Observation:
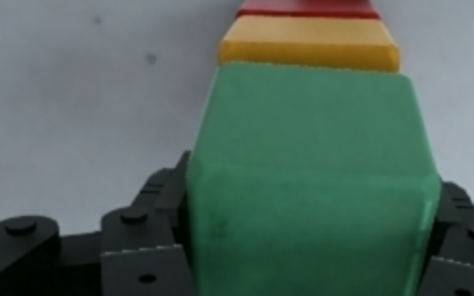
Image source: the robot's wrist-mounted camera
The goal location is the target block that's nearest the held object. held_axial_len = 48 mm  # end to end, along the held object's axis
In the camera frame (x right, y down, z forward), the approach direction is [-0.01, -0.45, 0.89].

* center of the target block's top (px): [307, 134]
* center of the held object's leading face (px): [309, 148]
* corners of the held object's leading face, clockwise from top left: [218, 57], [413, 71], [384, 223], [221, 213]
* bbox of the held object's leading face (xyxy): [218, 57, 413, 223]
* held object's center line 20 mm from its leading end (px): [308, 192]
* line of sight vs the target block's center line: 19 degrees
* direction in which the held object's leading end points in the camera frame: [0.00, -0.62, 0.78]
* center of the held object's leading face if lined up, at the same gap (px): [307, 141]
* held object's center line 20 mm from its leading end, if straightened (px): [309, 177]

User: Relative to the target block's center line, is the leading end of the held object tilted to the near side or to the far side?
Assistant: near side

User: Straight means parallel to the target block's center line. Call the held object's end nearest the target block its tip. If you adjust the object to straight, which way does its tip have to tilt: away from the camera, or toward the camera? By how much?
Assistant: Away from the camera, 12 degrees

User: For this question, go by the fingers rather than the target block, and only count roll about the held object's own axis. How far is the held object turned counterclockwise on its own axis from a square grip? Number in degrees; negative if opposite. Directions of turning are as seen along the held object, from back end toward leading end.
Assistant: -2

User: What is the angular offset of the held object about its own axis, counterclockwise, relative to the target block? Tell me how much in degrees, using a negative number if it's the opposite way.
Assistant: -3

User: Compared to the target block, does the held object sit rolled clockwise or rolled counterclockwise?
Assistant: clockwise

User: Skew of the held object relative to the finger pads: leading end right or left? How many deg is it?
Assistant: left, 1 degree

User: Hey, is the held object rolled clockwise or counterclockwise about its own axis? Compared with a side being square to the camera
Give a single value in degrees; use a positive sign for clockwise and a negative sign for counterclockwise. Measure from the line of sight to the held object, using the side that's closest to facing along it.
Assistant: 3

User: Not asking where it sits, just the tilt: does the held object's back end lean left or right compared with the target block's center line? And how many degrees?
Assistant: 0 degrees

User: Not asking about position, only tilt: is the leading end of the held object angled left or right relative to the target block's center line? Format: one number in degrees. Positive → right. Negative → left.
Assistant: 0

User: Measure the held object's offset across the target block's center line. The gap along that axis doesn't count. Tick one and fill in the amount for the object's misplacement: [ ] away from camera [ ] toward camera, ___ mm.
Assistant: Away from camera, 2.0 mm
